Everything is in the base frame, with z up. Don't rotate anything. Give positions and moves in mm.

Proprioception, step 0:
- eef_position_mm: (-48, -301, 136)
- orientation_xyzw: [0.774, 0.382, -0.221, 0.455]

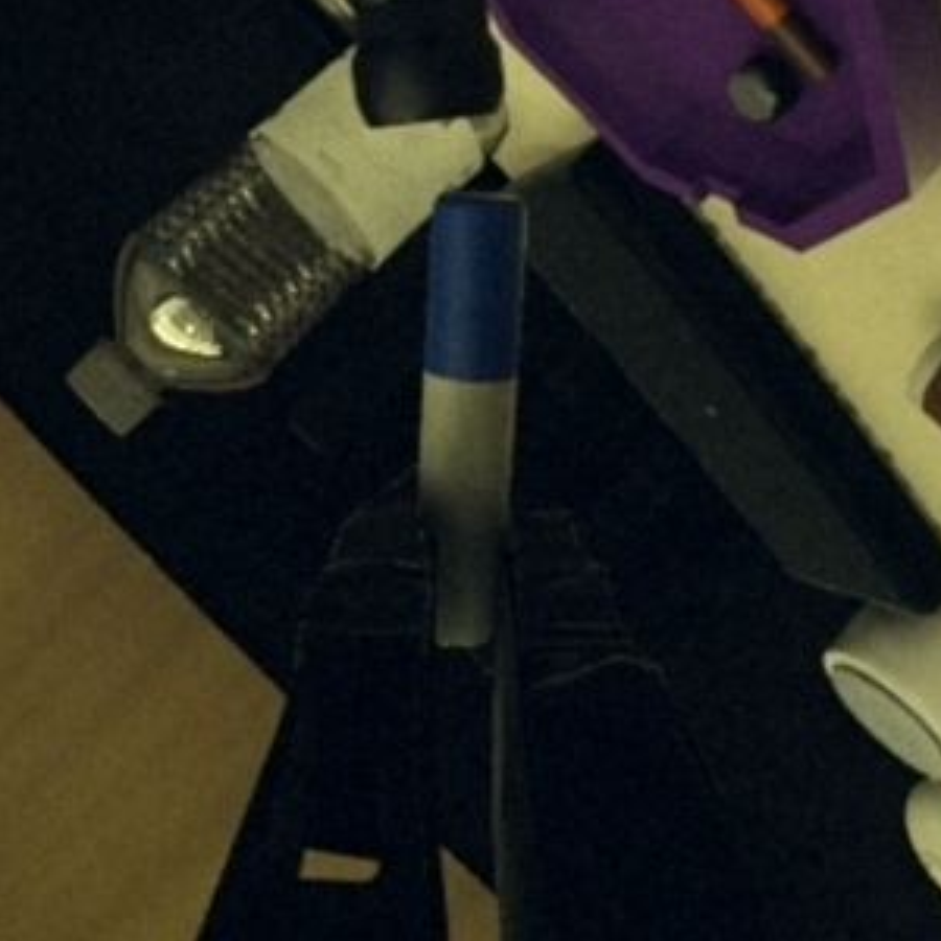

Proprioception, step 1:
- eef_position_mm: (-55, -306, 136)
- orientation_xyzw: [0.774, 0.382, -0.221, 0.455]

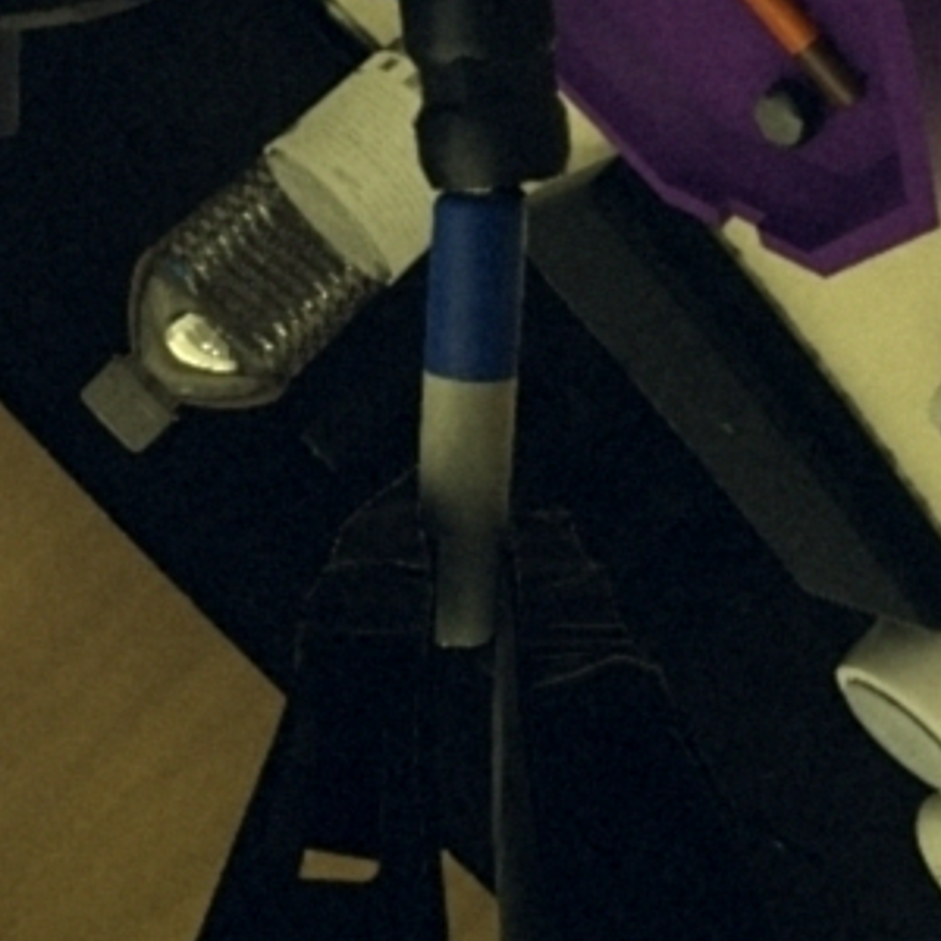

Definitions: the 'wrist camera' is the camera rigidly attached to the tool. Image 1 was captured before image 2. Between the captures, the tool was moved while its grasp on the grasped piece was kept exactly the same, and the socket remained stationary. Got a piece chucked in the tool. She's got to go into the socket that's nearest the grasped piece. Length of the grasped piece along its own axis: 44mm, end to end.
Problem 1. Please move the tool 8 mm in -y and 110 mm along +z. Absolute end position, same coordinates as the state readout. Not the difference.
(-55, -314, 246)
